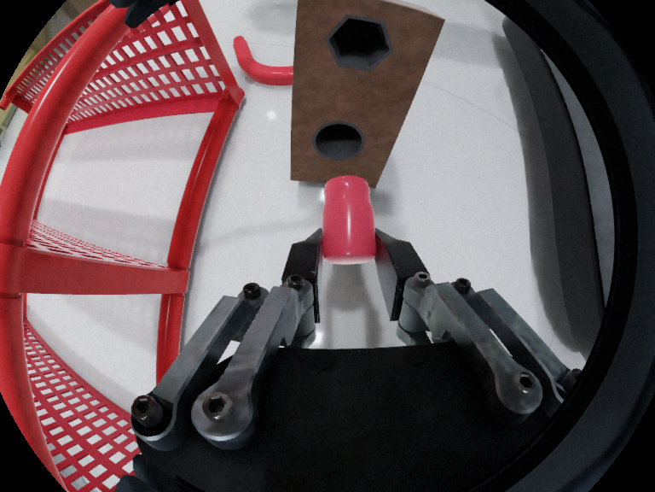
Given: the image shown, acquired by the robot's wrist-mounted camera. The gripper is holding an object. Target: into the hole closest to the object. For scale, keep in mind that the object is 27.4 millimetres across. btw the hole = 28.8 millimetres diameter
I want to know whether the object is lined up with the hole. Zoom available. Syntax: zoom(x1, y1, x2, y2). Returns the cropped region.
zoom(240, 90, 440, 290)
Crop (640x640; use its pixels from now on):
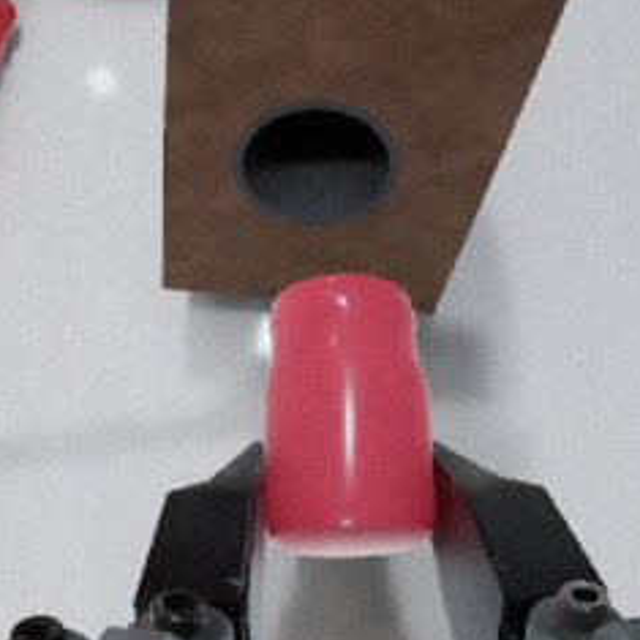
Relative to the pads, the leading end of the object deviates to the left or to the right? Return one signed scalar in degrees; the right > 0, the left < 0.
-1
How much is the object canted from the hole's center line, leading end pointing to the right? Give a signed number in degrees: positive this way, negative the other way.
-1
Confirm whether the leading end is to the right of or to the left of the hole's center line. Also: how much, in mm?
3.8 mm right
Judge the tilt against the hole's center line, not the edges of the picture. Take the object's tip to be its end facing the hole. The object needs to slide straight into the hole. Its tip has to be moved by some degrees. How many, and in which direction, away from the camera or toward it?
14 degrees, away from the camera.
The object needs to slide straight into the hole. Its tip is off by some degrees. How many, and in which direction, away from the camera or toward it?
14 degrees, toward the camera.
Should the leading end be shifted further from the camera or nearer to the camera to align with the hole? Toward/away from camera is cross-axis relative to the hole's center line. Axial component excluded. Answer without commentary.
Nearer
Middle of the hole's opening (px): (316, 167)
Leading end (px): (341, 305)
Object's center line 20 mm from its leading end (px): (346, 415)
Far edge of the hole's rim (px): (318, 219)
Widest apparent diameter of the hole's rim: 148 px
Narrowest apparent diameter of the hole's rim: 110 px
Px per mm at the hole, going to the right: 5.1
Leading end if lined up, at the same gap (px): (318, 294)
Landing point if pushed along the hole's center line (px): (336, 178)
